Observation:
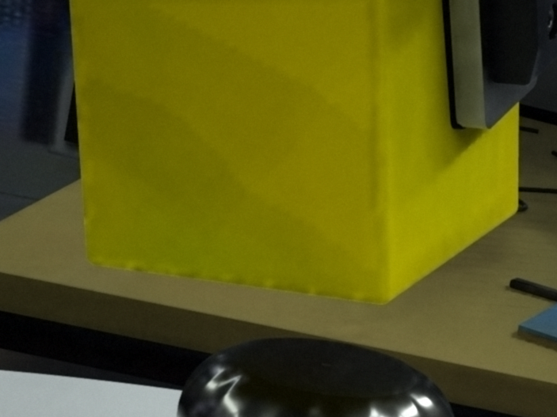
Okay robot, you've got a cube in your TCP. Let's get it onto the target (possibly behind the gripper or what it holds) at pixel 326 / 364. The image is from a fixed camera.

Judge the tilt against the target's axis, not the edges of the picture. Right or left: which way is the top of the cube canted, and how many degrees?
Left, 9 degrees

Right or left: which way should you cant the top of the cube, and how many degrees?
Right, 9 degrees

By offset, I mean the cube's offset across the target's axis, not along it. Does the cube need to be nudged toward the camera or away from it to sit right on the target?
Toward it

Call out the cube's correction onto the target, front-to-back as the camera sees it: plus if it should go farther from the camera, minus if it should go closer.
-7.2 mm

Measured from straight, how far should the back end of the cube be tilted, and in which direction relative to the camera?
4°, away from the camera

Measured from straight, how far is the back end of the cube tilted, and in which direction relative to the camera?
4°, toward the camera

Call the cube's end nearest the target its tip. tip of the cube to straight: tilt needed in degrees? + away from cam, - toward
-4°

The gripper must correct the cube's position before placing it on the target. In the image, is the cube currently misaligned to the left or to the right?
To the left

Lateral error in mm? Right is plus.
-5.4 mm

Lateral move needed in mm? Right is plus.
5.4 mm
